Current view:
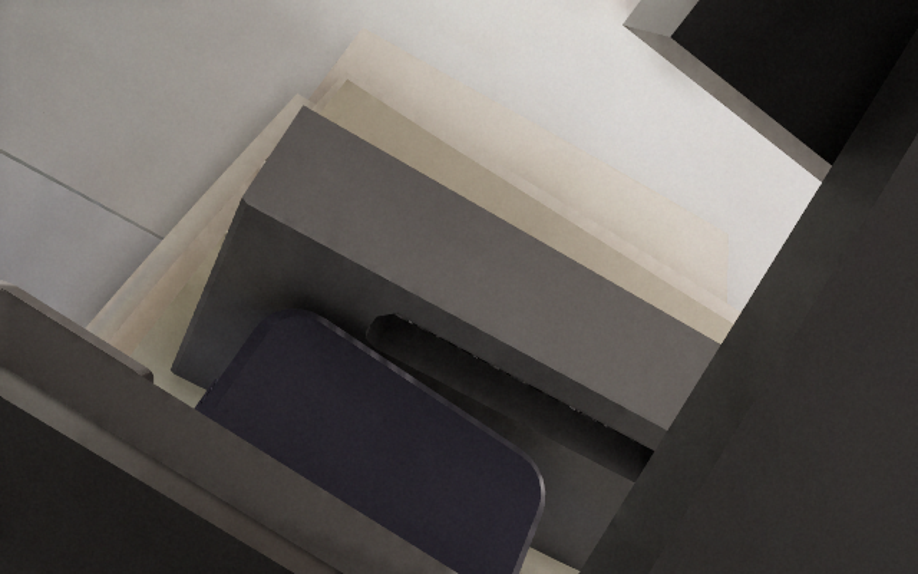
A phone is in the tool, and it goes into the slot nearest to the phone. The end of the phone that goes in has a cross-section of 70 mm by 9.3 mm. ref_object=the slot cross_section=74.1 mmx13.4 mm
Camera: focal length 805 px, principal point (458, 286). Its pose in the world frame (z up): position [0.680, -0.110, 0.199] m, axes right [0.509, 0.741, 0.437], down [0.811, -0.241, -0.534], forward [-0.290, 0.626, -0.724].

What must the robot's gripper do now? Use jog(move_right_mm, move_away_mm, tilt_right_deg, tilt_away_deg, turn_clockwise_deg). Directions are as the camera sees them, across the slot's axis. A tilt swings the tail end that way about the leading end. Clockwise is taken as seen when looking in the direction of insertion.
jog(22.4, 0.6, 9, -9, -3)

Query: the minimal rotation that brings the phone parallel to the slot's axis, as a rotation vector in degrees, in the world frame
[-8, -7, 6]

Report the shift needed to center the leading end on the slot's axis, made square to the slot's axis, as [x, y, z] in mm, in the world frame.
[16.5, 13.8, 6.5]

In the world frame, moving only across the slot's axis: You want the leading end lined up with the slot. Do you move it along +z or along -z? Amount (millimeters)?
+z, 6.5 mm
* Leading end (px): (420, 386)
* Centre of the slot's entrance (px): (525, 405)
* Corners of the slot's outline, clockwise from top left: (383, 307), (687, 468), (649, 490), (359, 339)
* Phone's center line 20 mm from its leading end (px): (376, 469)
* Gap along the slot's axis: 3.5 mm
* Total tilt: 12°
